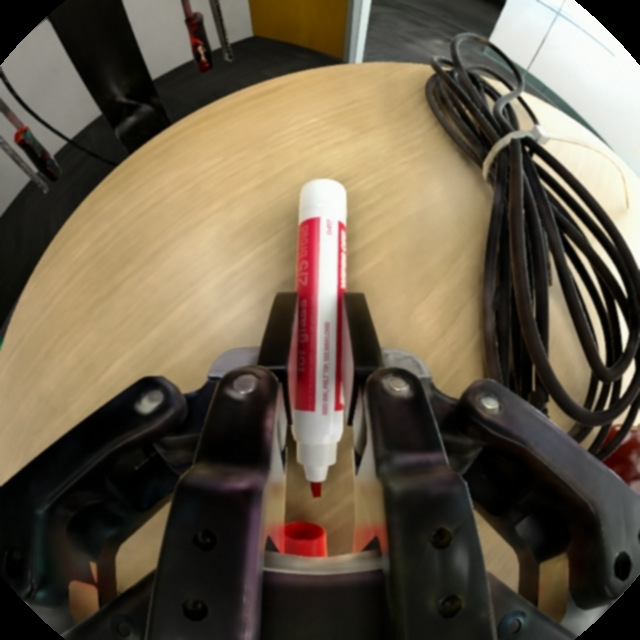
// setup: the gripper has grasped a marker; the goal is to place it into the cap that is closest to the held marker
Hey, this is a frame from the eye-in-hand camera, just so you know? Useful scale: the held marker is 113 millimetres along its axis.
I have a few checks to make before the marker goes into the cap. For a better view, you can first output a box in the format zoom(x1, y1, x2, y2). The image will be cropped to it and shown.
zoom(220, 410, 400, 590)
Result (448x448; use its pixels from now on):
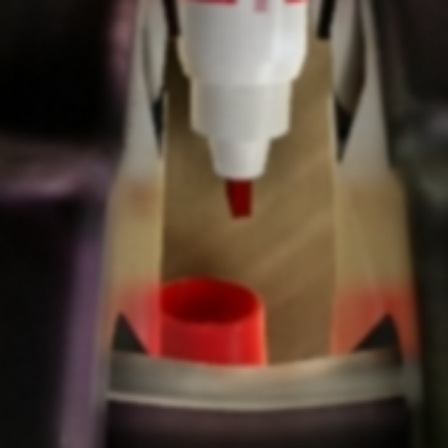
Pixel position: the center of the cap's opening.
(206, 301)
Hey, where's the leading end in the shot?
(239, 214)
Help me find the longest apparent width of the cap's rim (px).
101
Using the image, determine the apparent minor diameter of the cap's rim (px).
44
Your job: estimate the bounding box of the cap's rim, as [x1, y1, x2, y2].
[155, 280, 256, 325]
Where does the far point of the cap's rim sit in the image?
(207, 280)
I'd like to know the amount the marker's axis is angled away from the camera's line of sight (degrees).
66
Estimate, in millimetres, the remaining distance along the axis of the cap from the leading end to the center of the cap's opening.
14 mm
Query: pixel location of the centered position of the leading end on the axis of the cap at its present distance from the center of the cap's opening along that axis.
(207, 217)
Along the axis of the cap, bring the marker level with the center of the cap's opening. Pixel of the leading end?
(237, 297)
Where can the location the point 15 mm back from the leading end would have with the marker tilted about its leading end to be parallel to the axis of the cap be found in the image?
(242, 113)
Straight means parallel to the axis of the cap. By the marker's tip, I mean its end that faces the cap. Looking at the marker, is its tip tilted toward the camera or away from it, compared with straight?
away
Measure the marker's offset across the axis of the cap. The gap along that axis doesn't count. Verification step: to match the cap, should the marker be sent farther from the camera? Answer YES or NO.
NO
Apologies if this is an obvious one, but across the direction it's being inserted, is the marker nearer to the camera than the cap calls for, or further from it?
further
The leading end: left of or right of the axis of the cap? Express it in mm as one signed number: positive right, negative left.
4
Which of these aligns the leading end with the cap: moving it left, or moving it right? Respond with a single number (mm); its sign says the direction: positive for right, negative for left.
-4
